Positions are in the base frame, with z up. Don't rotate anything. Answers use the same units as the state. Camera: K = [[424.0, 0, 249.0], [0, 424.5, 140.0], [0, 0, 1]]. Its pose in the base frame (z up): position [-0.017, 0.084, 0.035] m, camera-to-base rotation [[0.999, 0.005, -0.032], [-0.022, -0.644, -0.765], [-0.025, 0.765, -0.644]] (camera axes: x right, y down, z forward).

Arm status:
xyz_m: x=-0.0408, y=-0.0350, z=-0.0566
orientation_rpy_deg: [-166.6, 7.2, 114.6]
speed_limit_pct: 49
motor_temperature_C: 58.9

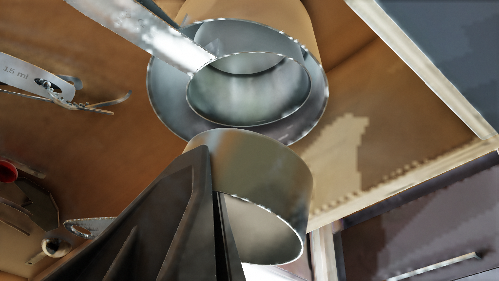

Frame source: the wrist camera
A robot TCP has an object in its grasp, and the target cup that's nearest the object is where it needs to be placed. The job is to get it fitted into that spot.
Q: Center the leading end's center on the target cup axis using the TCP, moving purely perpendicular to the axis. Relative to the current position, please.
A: x=-0.0058, y=0.0022, z=0.0000
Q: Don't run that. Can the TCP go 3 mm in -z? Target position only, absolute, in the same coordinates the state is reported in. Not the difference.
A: x=-0.0408, y=-0.0350, z=-0.0596
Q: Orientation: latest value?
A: [-166.6, 7.2, 114.6]
